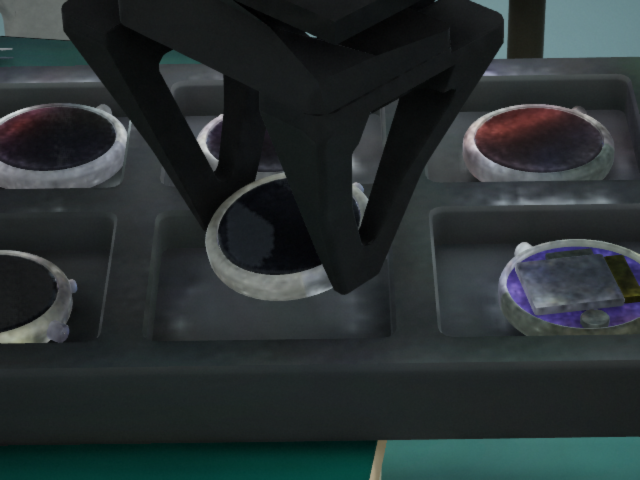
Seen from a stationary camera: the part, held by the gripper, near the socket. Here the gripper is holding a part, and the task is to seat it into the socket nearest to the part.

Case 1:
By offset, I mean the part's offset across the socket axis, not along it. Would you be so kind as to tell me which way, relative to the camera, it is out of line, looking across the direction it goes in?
Toward the camera
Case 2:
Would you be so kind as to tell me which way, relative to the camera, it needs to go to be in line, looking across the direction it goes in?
Away from the camera
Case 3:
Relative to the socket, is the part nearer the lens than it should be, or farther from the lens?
Nearer
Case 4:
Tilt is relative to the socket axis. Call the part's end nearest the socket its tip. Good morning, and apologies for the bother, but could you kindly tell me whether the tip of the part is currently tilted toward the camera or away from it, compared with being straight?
Away
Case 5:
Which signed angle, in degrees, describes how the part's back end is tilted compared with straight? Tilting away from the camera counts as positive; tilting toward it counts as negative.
-9°
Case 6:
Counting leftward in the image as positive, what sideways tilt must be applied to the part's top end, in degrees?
-9°
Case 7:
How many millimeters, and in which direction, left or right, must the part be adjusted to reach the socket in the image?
6.2 mm, left
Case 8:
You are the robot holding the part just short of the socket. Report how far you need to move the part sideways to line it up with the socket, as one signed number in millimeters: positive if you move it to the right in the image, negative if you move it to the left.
-6.2 mm
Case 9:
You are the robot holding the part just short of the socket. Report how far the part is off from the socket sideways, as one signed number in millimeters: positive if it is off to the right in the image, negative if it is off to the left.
+6.2 mm
